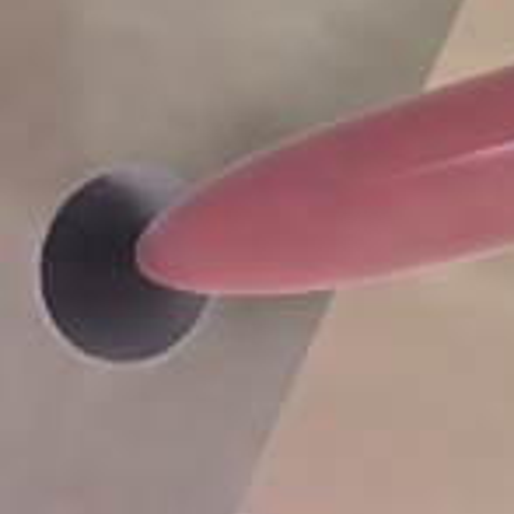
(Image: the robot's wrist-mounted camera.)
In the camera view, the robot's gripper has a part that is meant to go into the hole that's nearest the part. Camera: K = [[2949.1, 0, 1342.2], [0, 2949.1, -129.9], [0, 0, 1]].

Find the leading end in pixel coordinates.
(157, 255)

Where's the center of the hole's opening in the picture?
(129, 265)

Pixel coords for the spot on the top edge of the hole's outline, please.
(132, 169)

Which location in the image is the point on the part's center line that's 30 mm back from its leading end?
(431, 179)

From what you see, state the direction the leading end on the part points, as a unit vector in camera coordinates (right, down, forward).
[-0.78, 0.23, 0.59]

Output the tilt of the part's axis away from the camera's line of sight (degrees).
31.0 deg

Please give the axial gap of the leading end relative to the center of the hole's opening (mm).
5.8 mm

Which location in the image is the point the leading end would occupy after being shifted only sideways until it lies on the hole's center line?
(180, 264)

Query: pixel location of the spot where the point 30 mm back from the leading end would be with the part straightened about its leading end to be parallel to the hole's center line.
(453, 248)

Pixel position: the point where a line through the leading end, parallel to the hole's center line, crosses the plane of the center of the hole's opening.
(106, 256)

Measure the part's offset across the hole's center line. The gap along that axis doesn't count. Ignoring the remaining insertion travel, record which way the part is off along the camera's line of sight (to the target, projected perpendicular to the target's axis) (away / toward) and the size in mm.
Toward, 1.7 mm

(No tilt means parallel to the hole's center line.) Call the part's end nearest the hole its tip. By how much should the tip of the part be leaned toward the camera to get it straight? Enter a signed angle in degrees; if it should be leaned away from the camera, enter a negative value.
2.7°

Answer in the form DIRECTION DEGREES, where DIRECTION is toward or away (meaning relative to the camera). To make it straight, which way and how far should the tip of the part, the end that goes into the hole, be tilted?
toward 2.7
